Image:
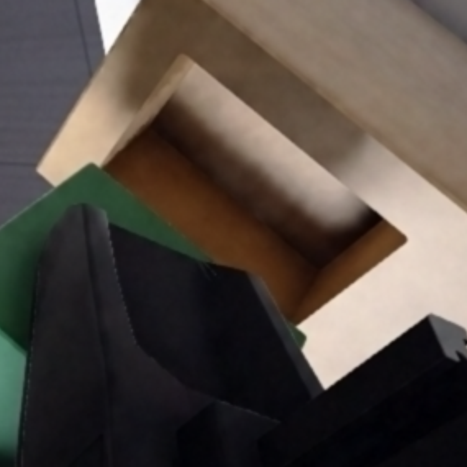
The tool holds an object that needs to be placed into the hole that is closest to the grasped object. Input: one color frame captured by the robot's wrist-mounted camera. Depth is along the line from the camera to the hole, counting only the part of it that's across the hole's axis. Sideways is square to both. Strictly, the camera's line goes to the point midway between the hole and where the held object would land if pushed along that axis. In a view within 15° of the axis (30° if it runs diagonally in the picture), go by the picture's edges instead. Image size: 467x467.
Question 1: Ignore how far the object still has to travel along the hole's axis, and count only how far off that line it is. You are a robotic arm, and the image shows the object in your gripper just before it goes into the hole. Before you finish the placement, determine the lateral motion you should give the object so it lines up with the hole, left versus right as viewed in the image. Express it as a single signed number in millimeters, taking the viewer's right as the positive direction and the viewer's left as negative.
+1 mm
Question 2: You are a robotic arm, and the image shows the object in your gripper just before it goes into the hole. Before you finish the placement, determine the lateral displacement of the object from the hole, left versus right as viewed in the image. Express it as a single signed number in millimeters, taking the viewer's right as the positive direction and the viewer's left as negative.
-1 mm
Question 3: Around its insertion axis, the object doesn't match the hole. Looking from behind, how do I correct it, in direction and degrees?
Clockwise by 3°
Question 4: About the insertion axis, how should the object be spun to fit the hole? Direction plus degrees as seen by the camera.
CW 3°
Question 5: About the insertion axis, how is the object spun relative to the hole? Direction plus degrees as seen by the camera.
CCW 3°
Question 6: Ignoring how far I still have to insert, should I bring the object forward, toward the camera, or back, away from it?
I should bring it forward.
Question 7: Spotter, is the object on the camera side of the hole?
No
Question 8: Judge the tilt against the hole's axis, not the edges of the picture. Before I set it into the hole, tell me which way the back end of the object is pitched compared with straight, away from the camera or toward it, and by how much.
Toward the camera by 9°
